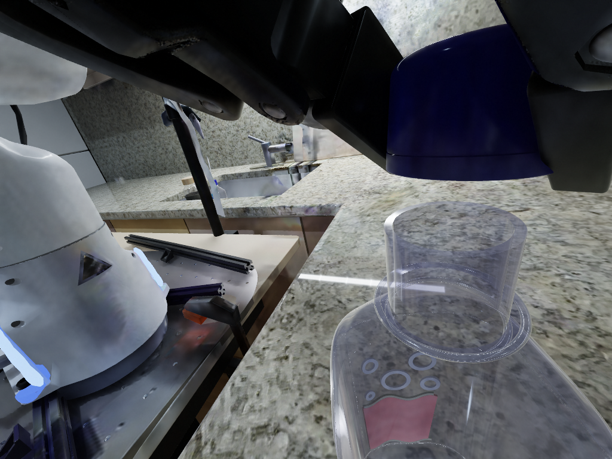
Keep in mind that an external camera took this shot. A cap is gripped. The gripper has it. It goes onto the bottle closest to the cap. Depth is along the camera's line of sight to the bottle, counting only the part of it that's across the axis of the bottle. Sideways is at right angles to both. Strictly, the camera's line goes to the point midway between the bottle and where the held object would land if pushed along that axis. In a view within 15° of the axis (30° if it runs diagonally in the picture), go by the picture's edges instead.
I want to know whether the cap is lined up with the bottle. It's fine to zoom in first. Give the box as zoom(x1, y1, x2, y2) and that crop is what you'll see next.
zoom(302, 50, 612, 360)
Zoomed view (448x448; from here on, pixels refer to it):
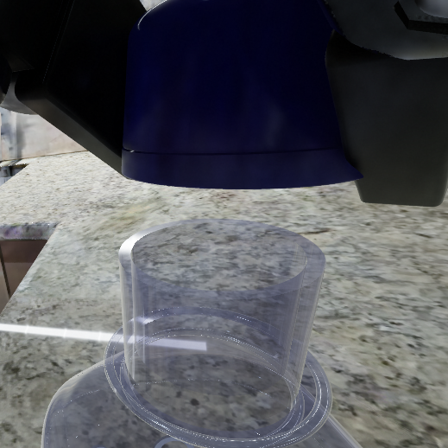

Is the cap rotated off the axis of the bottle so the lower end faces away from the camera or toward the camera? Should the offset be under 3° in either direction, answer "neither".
Toward

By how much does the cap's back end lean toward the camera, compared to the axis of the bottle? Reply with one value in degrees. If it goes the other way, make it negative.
-7

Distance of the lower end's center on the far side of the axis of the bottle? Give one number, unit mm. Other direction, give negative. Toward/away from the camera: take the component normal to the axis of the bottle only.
10.0

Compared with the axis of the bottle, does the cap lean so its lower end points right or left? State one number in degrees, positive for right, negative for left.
-3

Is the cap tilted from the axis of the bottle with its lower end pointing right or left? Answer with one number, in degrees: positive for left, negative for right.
3

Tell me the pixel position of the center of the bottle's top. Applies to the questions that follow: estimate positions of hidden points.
(209, 251)

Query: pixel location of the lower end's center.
(229, 169)

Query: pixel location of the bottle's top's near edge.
(204, 298)

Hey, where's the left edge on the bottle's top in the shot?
(119, 247)

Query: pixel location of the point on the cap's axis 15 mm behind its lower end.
(244, 57)

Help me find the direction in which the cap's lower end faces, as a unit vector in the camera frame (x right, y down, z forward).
[0.08, 0.93, 0.36]

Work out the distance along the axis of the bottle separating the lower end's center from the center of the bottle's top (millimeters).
9.0 mm

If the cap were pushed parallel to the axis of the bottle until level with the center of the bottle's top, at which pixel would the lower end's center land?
(225, 224)

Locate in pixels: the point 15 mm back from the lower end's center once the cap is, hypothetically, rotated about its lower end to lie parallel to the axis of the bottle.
(237, 58)
